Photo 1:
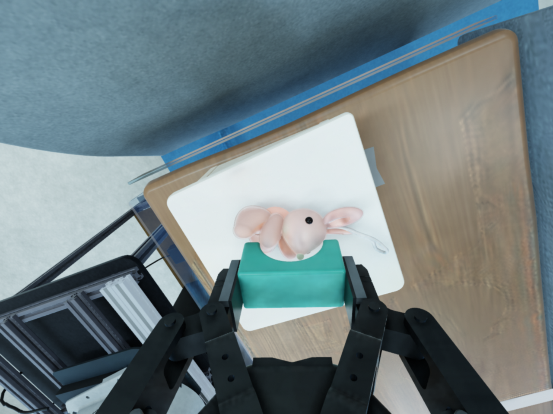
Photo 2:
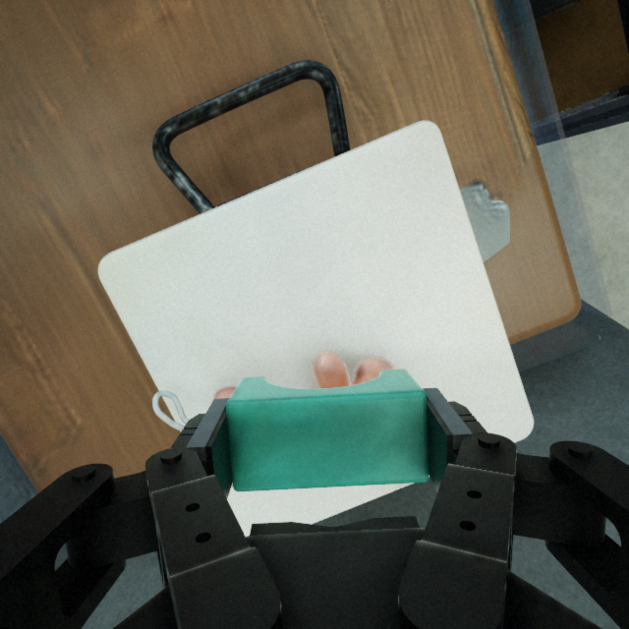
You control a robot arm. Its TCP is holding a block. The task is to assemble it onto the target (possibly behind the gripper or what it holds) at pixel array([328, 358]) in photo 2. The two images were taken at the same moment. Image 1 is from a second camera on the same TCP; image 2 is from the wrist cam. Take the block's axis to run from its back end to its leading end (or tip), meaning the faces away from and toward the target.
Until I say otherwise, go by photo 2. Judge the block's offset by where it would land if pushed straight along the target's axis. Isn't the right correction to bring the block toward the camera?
Yes
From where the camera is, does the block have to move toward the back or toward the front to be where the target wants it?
front
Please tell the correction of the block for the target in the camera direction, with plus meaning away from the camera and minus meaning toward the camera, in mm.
-8.8 mm
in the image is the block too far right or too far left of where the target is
too far left
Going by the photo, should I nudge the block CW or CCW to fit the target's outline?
Nudge it 19° CCW.
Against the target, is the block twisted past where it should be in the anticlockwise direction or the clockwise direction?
clockwise
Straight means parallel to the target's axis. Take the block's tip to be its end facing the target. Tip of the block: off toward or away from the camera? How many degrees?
Away, 7°
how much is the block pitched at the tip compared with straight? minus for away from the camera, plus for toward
-7°
